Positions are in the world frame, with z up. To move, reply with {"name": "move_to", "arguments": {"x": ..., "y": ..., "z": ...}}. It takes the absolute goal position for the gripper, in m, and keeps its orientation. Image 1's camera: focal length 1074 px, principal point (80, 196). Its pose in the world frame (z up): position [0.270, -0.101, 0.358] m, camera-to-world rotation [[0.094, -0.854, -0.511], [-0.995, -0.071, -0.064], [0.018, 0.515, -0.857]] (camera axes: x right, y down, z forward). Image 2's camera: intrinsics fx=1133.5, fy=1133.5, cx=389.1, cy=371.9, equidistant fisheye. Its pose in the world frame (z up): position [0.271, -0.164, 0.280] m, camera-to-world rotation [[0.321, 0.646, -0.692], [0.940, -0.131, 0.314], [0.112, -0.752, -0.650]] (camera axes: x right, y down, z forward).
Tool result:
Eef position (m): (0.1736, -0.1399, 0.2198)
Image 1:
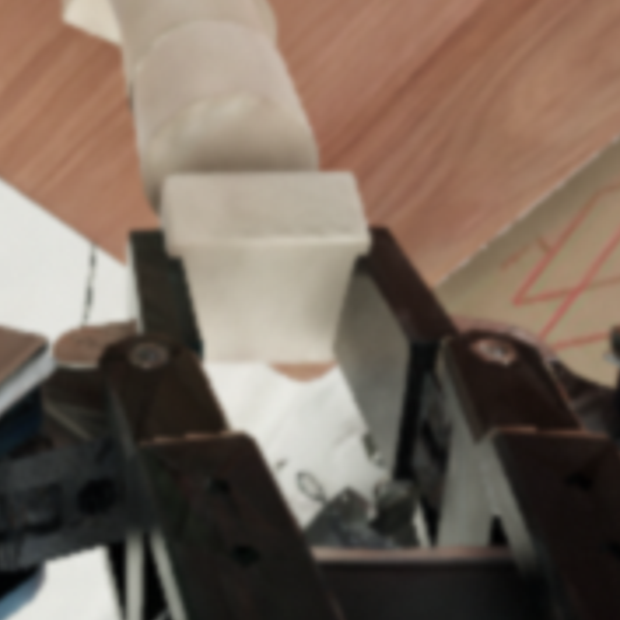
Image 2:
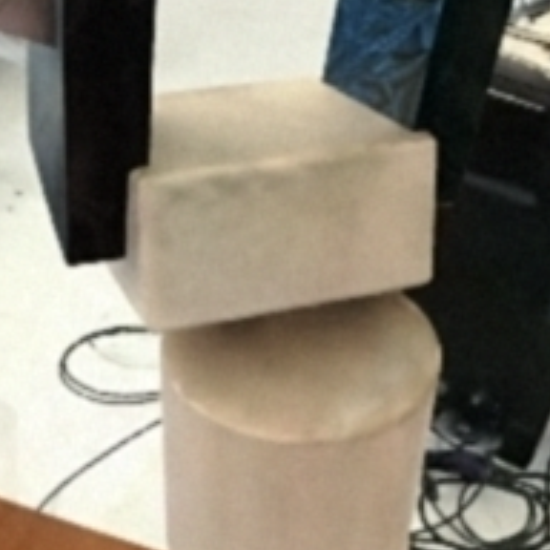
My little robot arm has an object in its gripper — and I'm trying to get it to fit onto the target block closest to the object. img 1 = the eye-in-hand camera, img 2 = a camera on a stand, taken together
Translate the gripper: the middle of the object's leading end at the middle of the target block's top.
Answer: {"name": "move_to", "arguments": {"x": 0.1824, "y": -0.1363, "z": 0.2152}}
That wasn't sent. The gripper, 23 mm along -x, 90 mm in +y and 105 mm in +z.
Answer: {"name": "move_to", "arguments": {"x": 0.1506, "y": -0.0499, "z": 0.3248}}
